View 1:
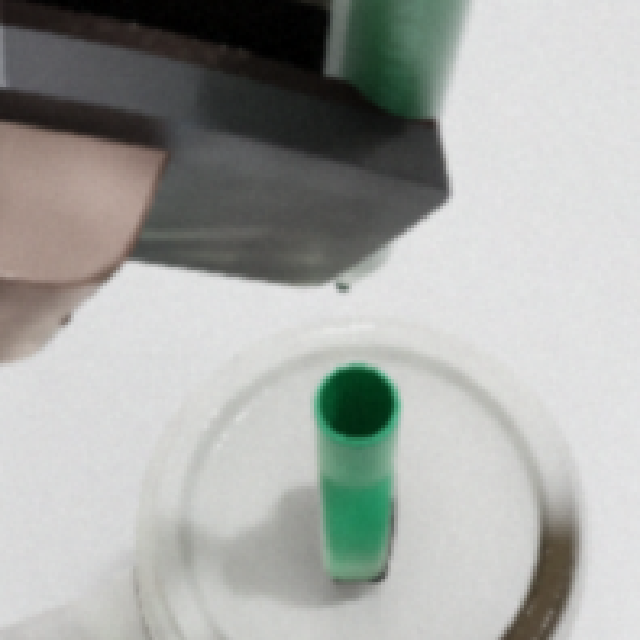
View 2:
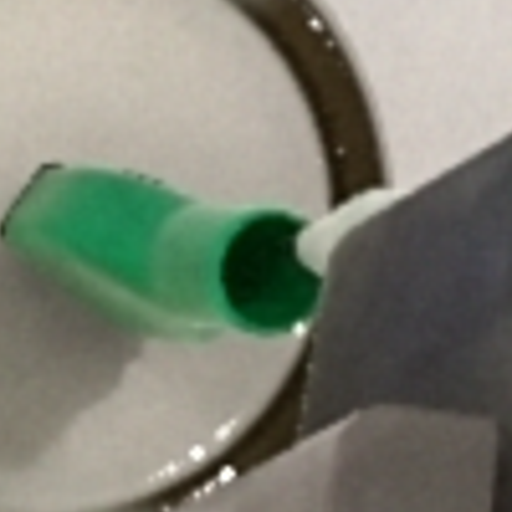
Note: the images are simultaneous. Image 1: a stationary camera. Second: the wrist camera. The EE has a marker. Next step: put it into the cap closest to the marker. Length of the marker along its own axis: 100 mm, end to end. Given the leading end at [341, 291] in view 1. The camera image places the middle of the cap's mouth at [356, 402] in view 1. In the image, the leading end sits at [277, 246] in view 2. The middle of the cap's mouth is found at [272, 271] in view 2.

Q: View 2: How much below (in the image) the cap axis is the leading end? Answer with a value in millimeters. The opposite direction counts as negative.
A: -2.0
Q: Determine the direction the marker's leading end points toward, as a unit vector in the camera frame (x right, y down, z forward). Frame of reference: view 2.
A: [-0.61, 0.09, 0.79]
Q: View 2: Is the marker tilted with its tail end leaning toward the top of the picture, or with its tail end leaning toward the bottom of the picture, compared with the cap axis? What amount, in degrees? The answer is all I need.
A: 2.6° up
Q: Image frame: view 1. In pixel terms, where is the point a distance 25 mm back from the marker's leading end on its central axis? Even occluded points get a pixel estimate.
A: [366, 186]
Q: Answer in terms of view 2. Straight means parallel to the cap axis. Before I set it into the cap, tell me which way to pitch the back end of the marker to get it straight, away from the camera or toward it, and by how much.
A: Toward the camera by 8.6°
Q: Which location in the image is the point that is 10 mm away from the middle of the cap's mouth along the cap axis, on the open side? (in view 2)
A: [321, 277]
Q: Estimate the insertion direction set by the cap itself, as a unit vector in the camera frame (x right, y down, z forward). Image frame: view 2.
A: [-0.48, 0.07, 0.87]
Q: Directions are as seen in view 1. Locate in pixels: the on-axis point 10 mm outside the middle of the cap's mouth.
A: [356, 366]
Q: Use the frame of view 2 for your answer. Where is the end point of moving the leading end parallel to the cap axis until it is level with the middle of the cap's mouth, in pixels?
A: [203, 239]
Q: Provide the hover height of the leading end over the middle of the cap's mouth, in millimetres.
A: 15.3
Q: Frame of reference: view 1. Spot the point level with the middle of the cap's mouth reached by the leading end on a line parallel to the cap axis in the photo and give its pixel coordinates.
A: [343, 352]
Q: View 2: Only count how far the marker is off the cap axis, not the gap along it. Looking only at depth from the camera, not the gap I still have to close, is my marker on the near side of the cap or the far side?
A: It's on the near side.
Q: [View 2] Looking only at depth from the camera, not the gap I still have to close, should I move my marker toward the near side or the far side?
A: Toward the far side.
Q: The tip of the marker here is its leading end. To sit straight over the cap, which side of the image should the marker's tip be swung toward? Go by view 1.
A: Right
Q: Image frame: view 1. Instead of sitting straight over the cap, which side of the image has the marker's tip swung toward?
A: Left
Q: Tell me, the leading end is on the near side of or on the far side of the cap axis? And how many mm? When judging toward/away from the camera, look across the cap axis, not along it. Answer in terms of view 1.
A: 6.6 mm to the far side
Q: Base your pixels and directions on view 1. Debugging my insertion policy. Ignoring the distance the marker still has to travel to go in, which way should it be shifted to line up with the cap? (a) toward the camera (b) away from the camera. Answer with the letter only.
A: a
